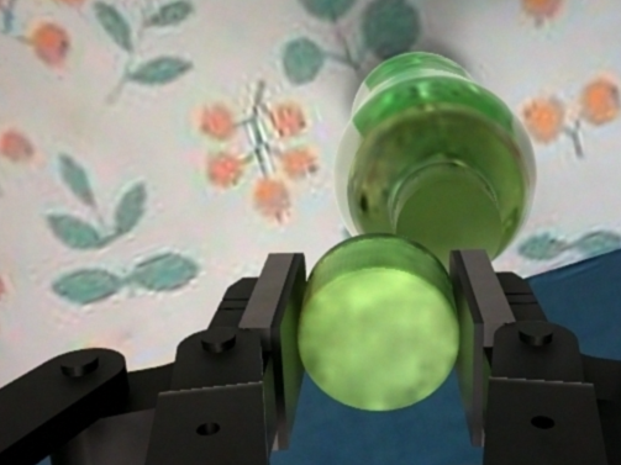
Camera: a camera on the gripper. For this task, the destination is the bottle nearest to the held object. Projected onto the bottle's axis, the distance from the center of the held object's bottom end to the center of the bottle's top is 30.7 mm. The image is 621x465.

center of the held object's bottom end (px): [379, 302]
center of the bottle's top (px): [448, 231]
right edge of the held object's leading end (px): [454, 295]
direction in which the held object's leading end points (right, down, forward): [0.01, -0.31, 0.95]
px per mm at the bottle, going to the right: 4.2
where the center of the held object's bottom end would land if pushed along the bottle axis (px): [380, 254]

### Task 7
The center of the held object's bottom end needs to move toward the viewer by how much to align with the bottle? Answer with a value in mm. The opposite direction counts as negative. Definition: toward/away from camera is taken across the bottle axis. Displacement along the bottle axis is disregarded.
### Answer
3.9

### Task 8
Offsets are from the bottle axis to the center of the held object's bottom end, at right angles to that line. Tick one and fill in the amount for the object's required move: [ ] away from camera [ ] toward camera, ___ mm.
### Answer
Toward camera, 3.9 mm

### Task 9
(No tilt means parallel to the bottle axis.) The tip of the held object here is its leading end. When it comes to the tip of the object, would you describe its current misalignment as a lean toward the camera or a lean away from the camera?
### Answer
Toward
